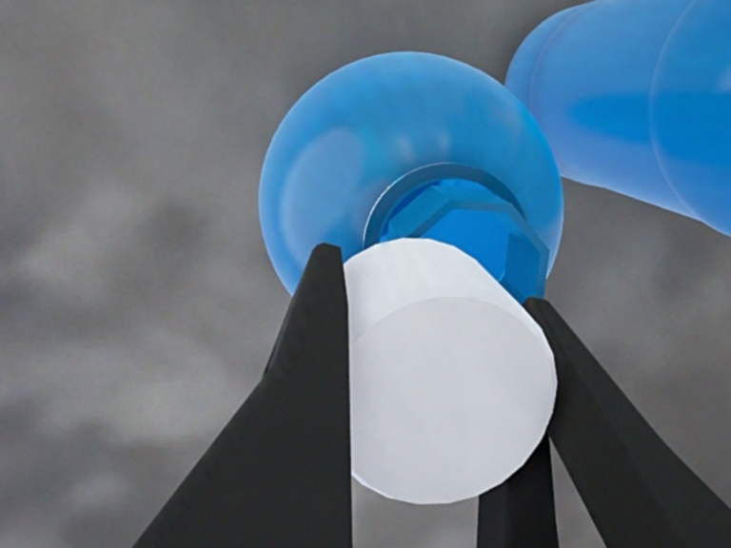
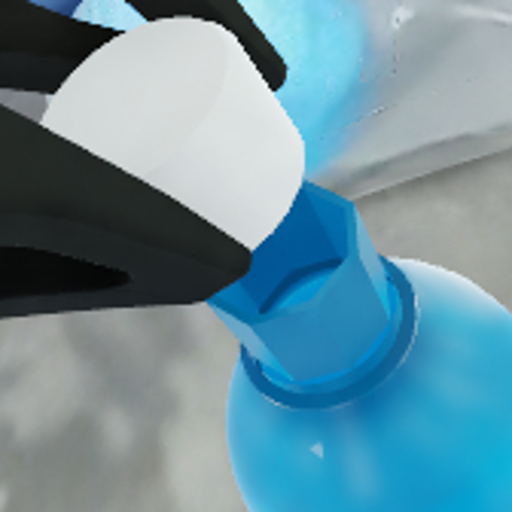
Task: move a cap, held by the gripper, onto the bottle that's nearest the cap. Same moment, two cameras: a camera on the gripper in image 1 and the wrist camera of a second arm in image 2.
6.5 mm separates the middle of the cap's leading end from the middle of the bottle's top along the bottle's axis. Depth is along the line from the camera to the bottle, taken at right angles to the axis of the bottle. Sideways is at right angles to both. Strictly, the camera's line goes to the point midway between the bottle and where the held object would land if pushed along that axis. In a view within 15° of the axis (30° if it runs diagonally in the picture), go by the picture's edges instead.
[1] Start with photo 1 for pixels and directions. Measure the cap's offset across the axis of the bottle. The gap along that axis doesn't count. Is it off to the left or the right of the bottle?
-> left

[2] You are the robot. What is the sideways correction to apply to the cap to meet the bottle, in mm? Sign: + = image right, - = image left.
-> +11 mm

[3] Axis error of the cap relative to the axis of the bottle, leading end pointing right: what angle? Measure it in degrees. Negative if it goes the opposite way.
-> -4

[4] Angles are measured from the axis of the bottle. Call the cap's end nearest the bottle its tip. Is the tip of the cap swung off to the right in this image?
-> No.

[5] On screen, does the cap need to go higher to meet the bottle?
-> Yes

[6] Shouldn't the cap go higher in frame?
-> Yes

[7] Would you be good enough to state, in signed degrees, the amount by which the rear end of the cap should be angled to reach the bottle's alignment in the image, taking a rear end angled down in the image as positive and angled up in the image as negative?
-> -4°

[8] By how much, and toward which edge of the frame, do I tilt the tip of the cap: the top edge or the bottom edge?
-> 4° toward the bottom edge

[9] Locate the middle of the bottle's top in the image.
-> (473, 275)

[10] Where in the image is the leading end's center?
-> (408, 335)

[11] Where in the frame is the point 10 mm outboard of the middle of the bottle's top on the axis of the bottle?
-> (486, 290)

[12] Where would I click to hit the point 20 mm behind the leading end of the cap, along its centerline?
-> (436, 390)

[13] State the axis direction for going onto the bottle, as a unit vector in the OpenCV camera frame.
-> [-0.07, -0.21, 0.97]

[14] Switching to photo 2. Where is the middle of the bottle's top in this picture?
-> (278, 249)

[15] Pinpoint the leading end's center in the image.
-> (207, 188)

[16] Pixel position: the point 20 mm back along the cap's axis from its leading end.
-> (140, 118)

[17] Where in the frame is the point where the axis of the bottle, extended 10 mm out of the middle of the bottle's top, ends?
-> (254, 212)

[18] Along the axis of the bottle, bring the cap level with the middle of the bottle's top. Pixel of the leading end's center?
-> (223, 211)

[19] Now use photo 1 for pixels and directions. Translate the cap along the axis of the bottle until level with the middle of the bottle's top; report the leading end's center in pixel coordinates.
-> (403, 324)

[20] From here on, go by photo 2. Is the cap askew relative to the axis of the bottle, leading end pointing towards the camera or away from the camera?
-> away

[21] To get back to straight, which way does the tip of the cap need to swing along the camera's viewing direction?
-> Toward the camera
